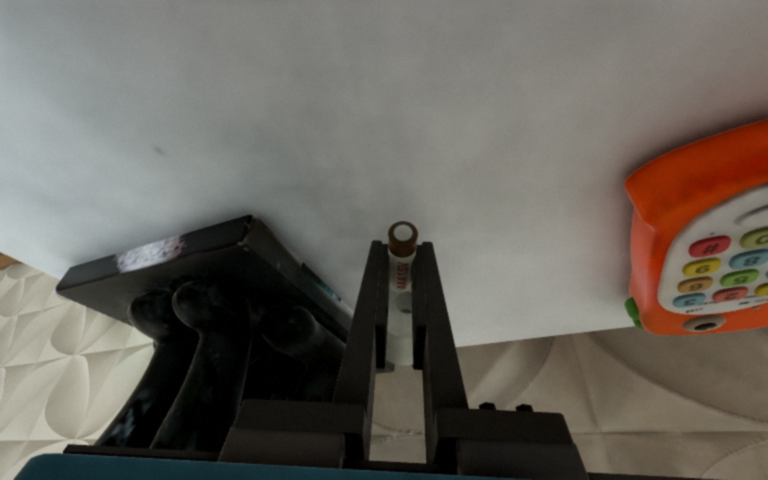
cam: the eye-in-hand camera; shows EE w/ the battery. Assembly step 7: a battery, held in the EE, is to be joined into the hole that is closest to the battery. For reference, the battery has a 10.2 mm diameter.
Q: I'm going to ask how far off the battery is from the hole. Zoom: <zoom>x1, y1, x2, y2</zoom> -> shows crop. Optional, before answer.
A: <zoom>330, 200, 480, 350</zoom>
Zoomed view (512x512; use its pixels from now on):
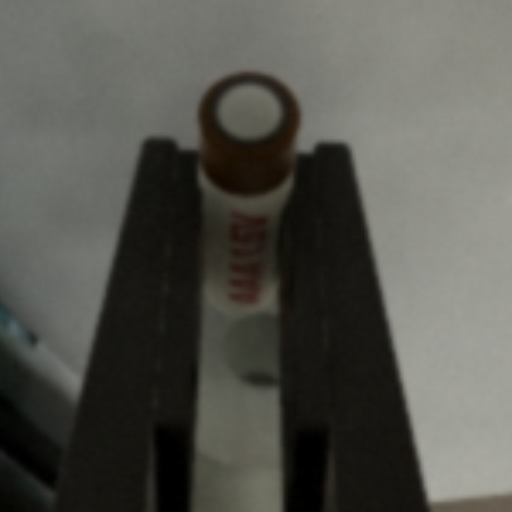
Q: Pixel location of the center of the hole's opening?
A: [264, 349]
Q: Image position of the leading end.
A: [239, 279]
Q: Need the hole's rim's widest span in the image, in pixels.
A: 83 px
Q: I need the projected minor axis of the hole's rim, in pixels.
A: 74 px
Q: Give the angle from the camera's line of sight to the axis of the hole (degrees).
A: 28 deg
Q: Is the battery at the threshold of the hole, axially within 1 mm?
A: No
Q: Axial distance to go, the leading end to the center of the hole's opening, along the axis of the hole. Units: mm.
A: 11.6 mm
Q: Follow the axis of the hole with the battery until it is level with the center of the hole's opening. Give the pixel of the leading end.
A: [236, 323]
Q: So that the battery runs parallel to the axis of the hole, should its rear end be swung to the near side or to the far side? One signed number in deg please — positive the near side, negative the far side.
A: -9
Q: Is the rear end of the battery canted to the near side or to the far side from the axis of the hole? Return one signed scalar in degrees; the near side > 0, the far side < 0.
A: +9
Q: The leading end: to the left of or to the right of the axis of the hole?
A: Left
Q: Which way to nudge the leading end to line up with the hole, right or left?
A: Right
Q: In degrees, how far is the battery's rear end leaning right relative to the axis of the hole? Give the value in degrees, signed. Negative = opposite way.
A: 0
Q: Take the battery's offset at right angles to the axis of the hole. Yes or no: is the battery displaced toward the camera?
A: No
